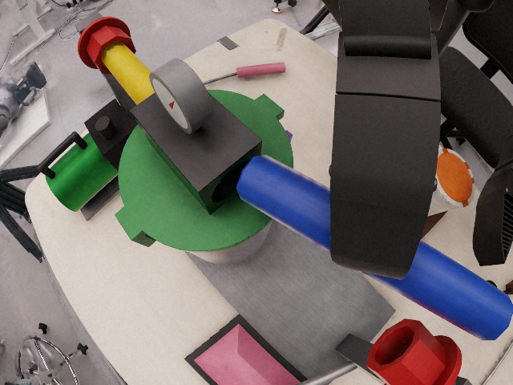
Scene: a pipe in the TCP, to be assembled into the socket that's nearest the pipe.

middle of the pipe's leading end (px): (250, 175)
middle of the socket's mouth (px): (233, 181)
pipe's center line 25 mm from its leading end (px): (296, 201)
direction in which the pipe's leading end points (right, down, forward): [-0.81, -0.47, 0.36]
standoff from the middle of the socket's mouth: 6.9 mm
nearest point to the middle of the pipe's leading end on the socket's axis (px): (242, 191)
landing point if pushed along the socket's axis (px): (241, 165)

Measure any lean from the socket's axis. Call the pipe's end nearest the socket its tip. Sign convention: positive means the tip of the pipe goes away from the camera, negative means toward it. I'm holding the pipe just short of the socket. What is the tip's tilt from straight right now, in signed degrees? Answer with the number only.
8

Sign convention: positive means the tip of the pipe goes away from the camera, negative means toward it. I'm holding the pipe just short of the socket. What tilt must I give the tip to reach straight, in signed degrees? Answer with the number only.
-8

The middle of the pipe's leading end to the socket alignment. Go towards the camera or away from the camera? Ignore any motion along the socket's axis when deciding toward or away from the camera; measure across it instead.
away

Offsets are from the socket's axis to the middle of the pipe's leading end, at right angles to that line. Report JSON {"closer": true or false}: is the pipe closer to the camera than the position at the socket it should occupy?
{"closer": true}

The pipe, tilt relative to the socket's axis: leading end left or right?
left
